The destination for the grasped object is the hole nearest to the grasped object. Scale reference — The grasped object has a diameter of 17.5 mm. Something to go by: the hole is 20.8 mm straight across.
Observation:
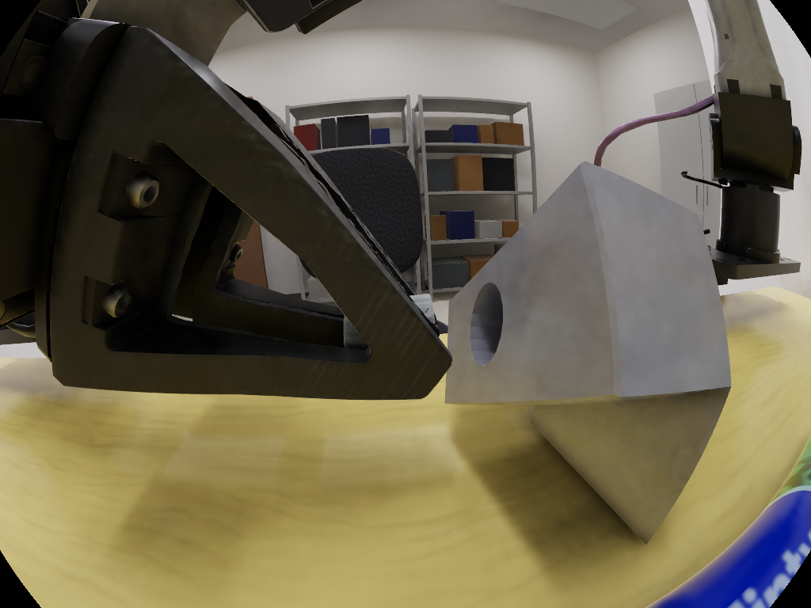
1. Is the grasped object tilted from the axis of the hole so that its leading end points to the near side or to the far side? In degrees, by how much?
near side, 7°

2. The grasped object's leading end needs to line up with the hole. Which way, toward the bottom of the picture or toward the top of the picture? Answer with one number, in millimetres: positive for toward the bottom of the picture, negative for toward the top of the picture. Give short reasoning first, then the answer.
Leading end at (431, 331), hole at (484, 323)
Gap along the axis ≈ 13.8 mm
Pushed straight in, it lands at (487, 337)
Its miss has a component of 13.0 px toward the bottom of the picture
Scale that way ≈ 4.1 px/mm
Offset = 13.0 / 4.1 = 3.2 mm
Answer: -3.2

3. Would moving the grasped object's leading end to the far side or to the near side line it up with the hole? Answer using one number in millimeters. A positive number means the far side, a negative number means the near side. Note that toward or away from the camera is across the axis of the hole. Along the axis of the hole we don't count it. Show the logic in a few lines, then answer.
Leading end at (431, 331), hole at (484, 323)
Gap along the axis ≈ 13.8 mm
Pushed straight in, it lands at (487, 337)
Its miss has a component of 3.8 px to the near side
Scale that way ≈ 1.55 px/mm
Offset = 3.8 / 1.55 = 2.5 mm
Answer: 2.5

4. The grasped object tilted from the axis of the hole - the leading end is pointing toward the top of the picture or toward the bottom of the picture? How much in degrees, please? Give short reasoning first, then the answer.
Leading end at (431, 331)
10 mm back along its center line: (388, 333)
If it were straight, that would be at (388, 327)
The difference has a component of 6.3 px toward the bottom of the picture
At about 4.4 px/mm, that's 6.3 / 4.4 = 1.4 mm
Its tail end leans asin(1.4 / 10) = 8° that way, so its leading end points toward the top of the picture
Answer: up, 8°
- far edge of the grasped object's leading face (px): (428, 330)
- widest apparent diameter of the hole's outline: 83 px
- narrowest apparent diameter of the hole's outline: 32 px
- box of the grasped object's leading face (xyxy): [428, 294, 436, 369]
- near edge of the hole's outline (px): (502, 324)
